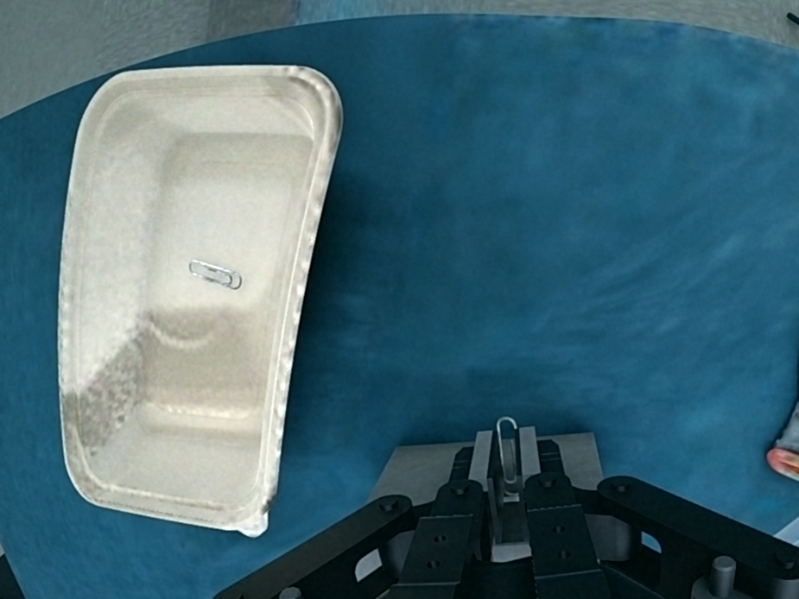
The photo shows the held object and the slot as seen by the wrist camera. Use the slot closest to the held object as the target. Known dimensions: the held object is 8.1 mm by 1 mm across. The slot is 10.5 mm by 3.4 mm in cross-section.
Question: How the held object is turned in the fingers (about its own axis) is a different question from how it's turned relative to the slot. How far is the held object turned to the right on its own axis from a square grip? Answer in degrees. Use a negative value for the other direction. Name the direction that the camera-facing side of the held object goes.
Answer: -16
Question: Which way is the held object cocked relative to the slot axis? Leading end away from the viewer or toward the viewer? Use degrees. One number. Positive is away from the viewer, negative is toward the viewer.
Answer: -1
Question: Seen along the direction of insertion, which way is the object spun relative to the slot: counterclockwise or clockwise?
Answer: It's spun clockwise.
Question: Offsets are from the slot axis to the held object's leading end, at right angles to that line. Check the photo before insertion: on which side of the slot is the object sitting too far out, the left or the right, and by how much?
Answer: The right, 2 mm
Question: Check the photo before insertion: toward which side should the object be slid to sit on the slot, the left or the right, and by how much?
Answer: The left, 2 mm
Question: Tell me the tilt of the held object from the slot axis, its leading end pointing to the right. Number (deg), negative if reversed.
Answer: -1
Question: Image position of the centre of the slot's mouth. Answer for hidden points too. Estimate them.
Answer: (509, 499)
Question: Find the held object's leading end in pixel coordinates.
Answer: (513, 496)
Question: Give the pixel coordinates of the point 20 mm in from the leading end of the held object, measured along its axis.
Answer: (507, 444)
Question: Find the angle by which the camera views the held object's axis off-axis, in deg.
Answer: 61
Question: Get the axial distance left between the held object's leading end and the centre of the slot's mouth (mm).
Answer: 1
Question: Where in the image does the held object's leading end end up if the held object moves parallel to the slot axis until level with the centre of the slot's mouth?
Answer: (513, 498)
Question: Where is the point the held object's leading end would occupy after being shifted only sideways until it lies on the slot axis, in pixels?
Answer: (508, 496)
